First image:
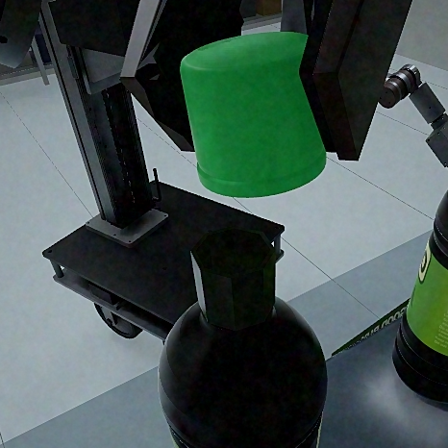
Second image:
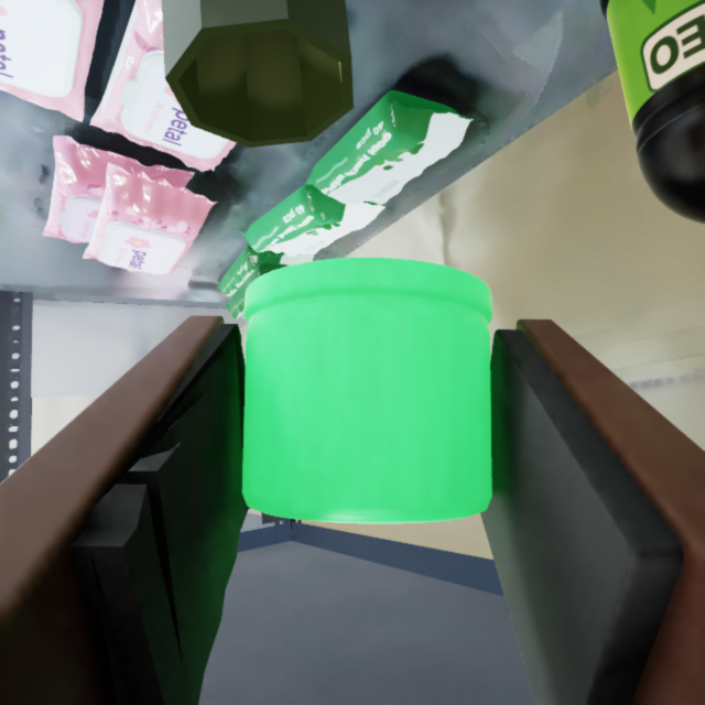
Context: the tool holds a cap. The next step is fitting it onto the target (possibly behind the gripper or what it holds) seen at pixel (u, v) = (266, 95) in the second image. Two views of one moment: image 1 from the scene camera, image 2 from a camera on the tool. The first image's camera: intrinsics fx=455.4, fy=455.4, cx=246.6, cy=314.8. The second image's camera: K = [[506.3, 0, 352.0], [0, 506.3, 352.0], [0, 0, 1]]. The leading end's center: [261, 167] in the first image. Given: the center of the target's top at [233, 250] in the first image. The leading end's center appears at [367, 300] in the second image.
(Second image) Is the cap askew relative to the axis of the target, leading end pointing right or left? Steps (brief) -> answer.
Leading end at [367, 300]
20 mm back along its center line: [366, 462]
If it were straight, that would be at [385, 461]
The difference has a component of 19.4 px left
At about 8.36 px/mm, that's 19.4 / 8.36 = 2.3 mm
Its tail end leans asin(2.3 / 20) = 7° that way, so its leading end points right
So: Right
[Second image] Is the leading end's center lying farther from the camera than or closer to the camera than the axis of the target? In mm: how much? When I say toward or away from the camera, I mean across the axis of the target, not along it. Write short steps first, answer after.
The second image: leading end at [367, 300], target at [266, 95]
The first image: leading end at [261, 167], target at [233, 250]
Let g be the gap along the axis, d the offset away from the second image's camera, and s the offset to the right in the second image
s ≈ 10.4 mm
In the second image it looks 23.3 mm out along the axis: 0.8 g + 0.6 d - 0.05 s = 23.3
In the first image it looks 19.0 mm out along the axis: 0.79 g - 0.53 d - 0.31 s = 19.0
Solving: g = 28.9 mm, d = 1.2 mm
So: Farther, 1.2 mm
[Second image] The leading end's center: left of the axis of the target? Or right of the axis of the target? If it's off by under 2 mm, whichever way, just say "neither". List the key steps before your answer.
Leading end at [367, 300], target at [266, 95]
Gap along the axis ≈ 28.9 mm
Pushed straight on, it lands at [344, 95]
Its miss has a component of 77.4 px right
Scale that way ≈ 7.47 px/mm
Offset = 77.4 / 7.47 = 10.4 mm
So: Right
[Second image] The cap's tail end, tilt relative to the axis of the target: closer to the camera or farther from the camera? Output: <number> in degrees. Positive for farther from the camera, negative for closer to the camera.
-1
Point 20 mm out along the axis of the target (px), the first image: [228, 189]
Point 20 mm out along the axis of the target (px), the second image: [278, 237]
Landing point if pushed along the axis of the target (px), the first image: [263, 261]
